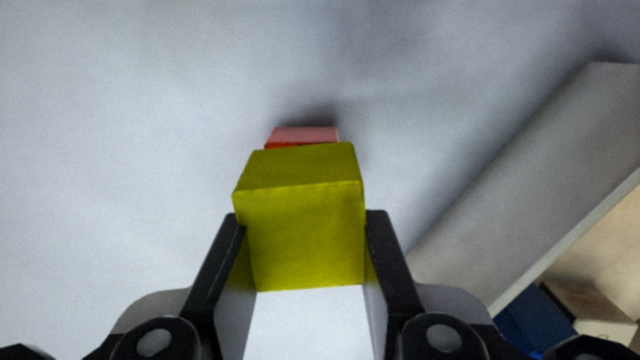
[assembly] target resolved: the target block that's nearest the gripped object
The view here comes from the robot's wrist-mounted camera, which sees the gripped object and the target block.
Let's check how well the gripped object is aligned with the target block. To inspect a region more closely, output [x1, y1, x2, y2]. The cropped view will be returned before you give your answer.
[180, 50, 390, 260]
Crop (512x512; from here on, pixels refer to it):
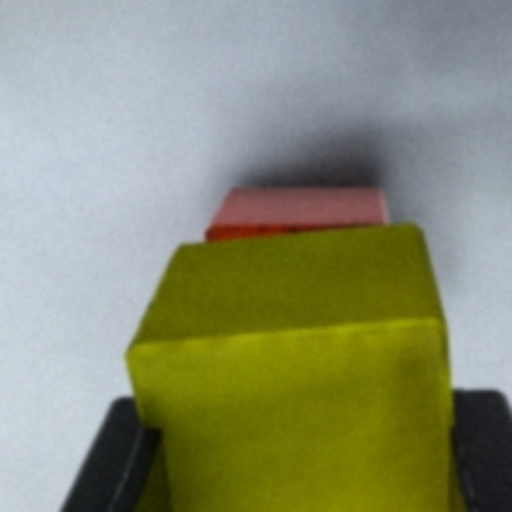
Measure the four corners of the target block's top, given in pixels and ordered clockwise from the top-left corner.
(201, 225), (392, 225), (389, 396), (211, 396)
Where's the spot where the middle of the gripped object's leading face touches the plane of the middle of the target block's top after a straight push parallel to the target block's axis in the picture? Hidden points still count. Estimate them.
(318, 271)
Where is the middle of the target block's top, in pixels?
(298, 314)
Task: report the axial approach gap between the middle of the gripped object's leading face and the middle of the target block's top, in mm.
29.1 mm
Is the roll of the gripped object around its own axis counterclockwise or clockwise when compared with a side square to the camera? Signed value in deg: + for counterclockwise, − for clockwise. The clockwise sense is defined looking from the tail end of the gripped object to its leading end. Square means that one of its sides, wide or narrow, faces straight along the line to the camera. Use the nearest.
10
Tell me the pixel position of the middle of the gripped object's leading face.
(311, 341)
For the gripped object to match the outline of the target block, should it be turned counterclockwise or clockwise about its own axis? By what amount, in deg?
Clockwise, 6°
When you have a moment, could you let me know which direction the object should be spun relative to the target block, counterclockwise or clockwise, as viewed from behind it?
Clockwise
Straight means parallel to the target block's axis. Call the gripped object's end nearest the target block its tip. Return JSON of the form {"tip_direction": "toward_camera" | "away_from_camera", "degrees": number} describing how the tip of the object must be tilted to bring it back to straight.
{"tip_direction": "away_from_camera", "degrees": 5}
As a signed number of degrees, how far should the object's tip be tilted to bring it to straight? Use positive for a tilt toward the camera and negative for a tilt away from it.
-5°
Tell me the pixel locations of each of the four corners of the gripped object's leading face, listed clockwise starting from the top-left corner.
(172, 242), (423, 218), (437, 430), (212, 449)
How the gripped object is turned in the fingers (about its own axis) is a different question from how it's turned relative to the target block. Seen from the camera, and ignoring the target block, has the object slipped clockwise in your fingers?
No
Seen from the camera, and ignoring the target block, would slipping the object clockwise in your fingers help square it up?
Yes
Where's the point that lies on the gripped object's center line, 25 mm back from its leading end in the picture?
(303, 453)
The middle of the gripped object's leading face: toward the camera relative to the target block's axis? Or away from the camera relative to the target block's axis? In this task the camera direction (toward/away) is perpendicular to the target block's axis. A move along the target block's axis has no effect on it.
Toward
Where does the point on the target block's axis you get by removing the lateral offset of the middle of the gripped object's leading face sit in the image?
(287, 392)
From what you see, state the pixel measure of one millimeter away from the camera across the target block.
5.8
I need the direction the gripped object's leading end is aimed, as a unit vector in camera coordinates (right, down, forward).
[0.00, -0.43, 0.90]
